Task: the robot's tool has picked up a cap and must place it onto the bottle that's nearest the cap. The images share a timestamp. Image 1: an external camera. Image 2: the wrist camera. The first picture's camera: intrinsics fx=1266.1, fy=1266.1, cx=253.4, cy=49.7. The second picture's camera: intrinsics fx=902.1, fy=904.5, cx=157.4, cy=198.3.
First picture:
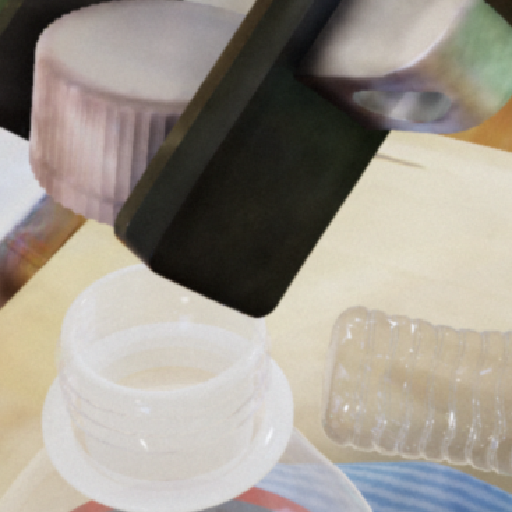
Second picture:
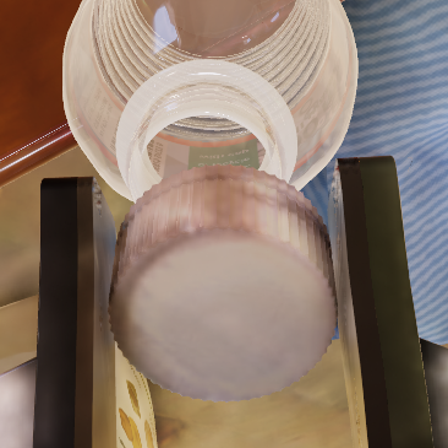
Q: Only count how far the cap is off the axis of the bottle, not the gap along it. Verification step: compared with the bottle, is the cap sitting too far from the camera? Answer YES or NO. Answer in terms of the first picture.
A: YES
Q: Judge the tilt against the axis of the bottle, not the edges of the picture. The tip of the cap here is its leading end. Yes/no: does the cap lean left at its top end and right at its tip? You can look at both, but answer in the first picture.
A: no
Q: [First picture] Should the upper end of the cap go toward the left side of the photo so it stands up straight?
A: Yes
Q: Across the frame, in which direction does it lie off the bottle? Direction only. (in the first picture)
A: right
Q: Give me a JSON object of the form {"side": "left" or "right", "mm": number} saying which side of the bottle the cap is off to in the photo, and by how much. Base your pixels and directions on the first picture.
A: {"side": "right", "mm": 1.1}
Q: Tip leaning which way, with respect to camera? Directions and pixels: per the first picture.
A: Toward the camera.
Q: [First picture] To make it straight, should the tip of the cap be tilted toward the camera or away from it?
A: The tip should be tilted 4° away from the camera.
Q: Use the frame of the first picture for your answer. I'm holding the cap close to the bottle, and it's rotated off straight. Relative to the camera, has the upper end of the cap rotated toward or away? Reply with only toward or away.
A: away
